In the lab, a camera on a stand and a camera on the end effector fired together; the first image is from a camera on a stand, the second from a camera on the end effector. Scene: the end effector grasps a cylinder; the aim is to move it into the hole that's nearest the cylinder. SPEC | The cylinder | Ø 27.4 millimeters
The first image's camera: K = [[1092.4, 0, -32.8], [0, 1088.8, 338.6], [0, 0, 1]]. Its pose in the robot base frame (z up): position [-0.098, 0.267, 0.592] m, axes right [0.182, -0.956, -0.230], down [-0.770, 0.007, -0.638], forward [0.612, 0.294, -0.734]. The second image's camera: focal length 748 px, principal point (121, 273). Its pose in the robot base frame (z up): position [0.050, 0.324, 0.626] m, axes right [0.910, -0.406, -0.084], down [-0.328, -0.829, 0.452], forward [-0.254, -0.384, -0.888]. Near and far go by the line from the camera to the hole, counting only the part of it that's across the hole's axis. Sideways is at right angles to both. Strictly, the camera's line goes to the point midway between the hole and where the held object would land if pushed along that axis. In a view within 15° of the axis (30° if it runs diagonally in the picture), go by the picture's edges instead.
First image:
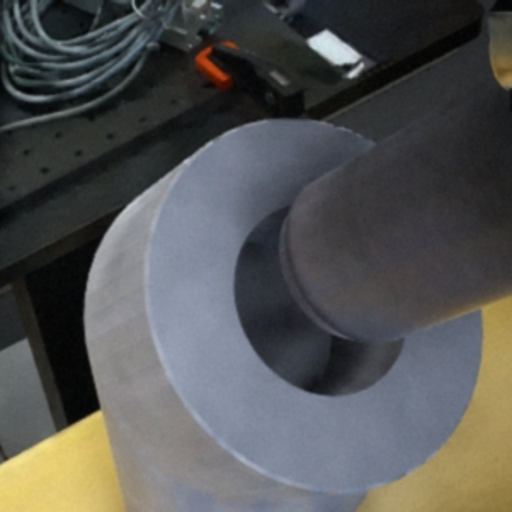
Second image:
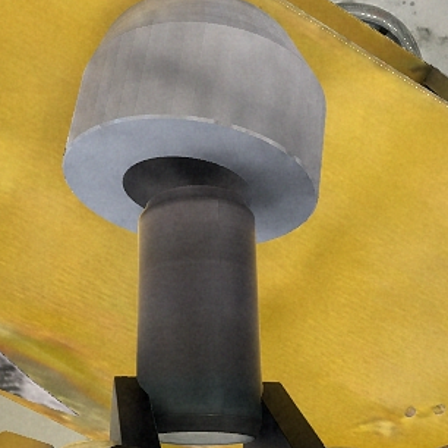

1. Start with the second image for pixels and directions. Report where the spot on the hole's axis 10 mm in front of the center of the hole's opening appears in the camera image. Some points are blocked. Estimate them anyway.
(180, 228)
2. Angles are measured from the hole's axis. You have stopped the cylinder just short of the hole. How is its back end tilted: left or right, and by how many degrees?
Right, 9°
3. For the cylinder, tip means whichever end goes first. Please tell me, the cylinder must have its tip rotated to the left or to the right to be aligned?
To the right.
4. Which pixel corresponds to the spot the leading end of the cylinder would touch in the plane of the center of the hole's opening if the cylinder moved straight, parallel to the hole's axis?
(198, 188)
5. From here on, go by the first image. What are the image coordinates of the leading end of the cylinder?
(339, 267)
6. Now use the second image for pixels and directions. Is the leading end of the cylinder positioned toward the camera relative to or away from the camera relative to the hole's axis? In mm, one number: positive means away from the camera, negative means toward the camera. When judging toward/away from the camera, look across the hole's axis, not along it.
-2.5
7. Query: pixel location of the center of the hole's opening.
(186, 192)
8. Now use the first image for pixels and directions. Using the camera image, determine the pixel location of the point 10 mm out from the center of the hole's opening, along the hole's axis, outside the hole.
(361, 282)
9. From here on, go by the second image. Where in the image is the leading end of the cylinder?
(195, 207)
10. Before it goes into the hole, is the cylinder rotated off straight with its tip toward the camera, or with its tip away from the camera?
It's rotated with its tip toward the camera.
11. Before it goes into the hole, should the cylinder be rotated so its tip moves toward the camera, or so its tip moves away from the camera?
It should be rotated so its tip moves away from the camera.
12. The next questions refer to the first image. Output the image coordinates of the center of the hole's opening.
(322, 298)
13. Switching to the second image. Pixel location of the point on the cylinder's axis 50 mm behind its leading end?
(199, 419)
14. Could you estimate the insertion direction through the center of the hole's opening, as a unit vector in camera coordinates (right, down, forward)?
[0.18, -0.91, 0.37]
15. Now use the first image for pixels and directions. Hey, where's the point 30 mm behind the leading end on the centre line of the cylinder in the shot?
(497, 191)
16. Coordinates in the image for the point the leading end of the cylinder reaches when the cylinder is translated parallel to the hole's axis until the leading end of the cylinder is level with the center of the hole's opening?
(320, 275)
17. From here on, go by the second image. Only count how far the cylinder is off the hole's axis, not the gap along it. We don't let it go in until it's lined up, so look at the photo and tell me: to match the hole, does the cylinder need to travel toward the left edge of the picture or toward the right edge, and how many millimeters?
Toward the left edge, 2.8 mm
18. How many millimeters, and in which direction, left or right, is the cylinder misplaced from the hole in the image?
2.8 mm, right
